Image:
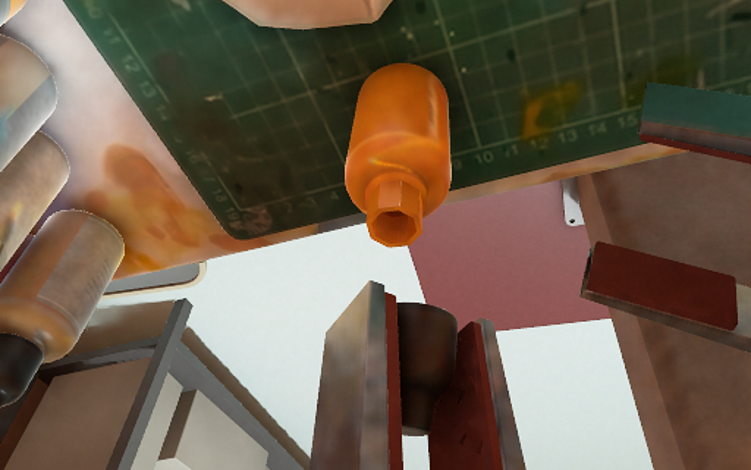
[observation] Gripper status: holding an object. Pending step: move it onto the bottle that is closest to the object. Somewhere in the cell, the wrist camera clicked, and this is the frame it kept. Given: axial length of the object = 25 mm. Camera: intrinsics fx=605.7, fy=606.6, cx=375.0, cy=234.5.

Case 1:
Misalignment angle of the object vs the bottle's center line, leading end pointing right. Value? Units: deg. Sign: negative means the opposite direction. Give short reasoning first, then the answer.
Leading end at (414, 318)
20 mm back along its center line: (406, 407)
If it were straight, that would be at (412, 395)
The difference has a component of 4.8 px left
At about 4.88 px/mm, that's 4.8 / 4.88 = 1.0 mm
Its back end leans asin(1.0 / 20) = 3° that way, so its leading end points right
=> +3
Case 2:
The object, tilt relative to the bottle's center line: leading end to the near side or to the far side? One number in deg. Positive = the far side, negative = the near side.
-18
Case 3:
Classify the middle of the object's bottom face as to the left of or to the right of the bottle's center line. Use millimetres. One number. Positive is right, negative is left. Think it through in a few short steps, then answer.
Leading end at (414, 318), bottle at (394, 227)
Gap along the axis ≈ 30.2 mm
Pushed straight on, it lands at (417, 229)
Its miss has a component of 23.5 px right
Scale that way ≈ 3.81 px/mm
Offset = 23.5 / 3.81 = 6.2 mm
=> +6.2
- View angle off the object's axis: 68°
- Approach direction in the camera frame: [0.07, -0.67, 0.74]
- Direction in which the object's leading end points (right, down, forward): [0.12, -0.86, 0.49]
